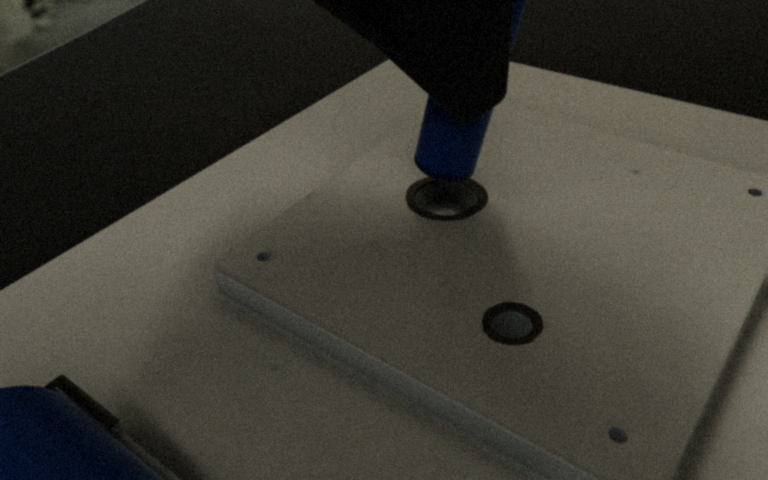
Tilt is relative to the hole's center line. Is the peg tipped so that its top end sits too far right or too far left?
right
